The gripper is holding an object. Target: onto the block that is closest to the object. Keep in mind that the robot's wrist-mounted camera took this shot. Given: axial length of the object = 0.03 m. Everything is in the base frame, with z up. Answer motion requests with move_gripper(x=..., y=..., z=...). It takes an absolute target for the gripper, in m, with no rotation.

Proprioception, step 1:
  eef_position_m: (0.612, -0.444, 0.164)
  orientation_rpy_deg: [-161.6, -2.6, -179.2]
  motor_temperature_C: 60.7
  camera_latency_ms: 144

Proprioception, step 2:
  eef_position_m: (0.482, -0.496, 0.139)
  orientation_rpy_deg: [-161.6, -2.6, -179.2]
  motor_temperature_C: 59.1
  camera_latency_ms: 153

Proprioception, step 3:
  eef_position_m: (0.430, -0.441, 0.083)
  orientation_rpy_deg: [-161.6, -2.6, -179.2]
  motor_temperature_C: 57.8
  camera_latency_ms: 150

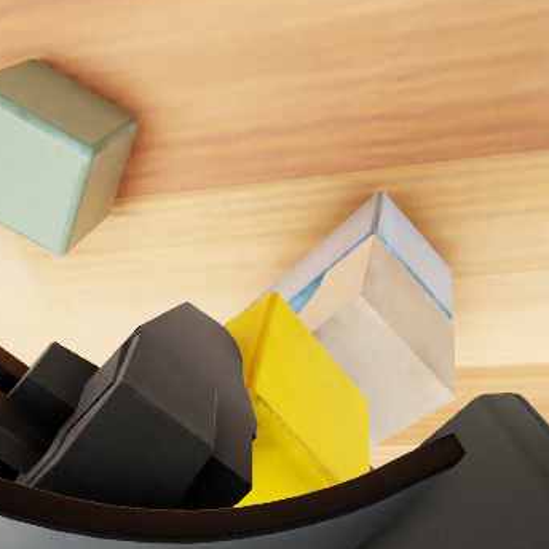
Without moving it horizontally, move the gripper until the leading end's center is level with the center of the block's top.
move_gripper(x=0.430, y=-0.441, z=0.071)
